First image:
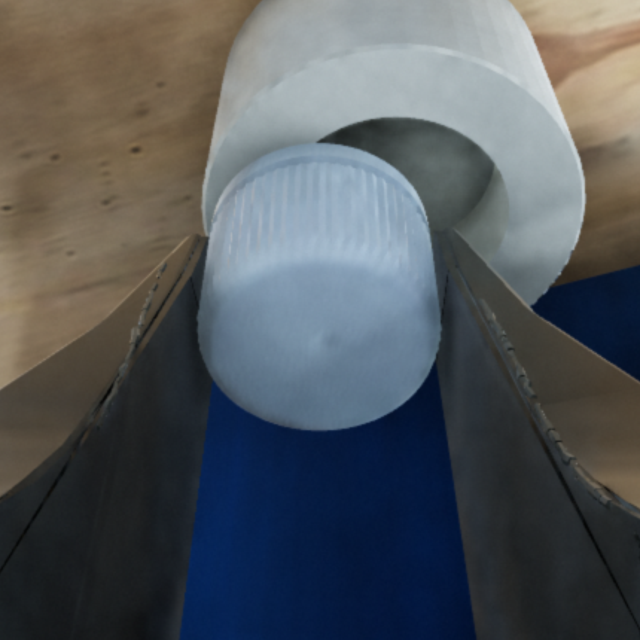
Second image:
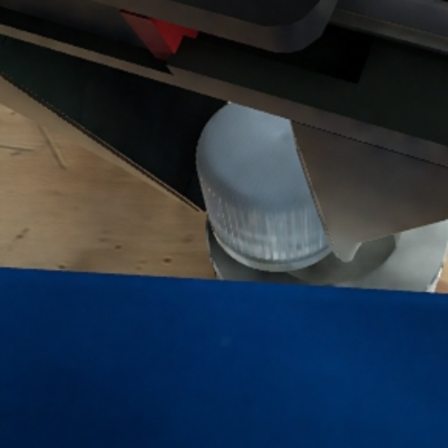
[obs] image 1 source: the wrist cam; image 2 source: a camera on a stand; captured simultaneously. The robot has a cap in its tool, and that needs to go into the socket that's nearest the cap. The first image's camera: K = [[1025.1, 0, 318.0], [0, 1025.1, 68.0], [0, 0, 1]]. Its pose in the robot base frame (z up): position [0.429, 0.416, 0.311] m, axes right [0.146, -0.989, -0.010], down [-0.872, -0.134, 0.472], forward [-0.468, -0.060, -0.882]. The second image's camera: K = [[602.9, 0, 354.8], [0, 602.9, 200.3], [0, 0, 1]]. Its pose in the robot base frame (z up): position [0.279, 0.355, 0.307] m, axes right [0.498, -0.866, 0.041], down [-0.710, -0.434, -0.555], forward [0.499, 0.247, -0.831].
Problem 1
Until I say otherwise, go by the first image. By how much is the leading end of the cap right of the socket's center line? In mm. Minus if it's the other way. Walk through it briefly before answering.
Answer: Leading end at [319, 235], socket at [392, 216]
Gap along the axis ≈ 0.7 mm
Pushed straight in, it lands at [319, 232]
Its miss has a component of 73.6 px left
Scale that way ≈ 6.83 px/mm
Offset = 73.6 / 6.83 = 10.8 mm
So: -10.8

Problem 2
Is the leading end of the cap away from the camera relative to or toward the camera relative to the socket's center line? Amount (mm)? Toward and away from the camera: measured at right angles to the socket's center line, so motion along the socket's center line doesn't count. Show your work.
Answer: The first image: leading end at [319, 235], socket at [392, 216]
The second image: leading end at [280, 210], socket at [329, 216]
Let g be the gap along the axis, d the offset away from the first image's camera, and s the offset to the right in the first image
s ≈ -10.8 mm
In the first image it looks 1.9 mm out along the axis: 0.59 g + 0.8 d + 0.05 s = 1.9
In the second image it looks 1.4 mm out along the axis: 0.53 g - 0.8 d - 0.28 s = 1.4
Solving: g = 0.7 mm, d = 2.5 mm
So: 2.5 mm away

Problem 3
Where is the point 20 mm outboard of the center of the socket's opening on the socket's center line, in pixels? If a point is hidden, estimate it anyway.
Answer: [401, 309]

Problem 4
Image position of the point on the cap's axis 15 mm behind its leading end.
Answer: [319, 303]

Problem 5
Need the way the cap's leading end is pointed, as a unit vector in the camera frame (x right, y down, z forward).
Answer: [0.01, -0.45, 0.89]

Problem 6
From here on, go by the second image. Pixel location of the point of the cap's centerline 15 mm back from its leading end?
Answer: [277, 169]

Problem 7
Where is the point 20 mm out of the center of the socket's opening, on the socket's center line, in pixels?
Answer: [329, 163]

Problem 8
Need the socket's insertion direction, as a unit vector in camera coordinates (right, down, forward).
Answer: [-0.04, 0.56, 0.83]

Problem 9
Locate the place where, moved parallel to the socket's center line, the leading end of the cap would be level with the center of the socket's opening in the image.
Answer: [281, 211]

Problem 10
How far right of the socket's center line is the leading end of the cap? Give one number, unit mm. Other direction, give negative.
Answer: -10.9

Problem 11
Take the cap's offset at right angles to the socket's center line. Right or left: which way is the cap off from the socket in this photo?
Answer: It's off to the left.
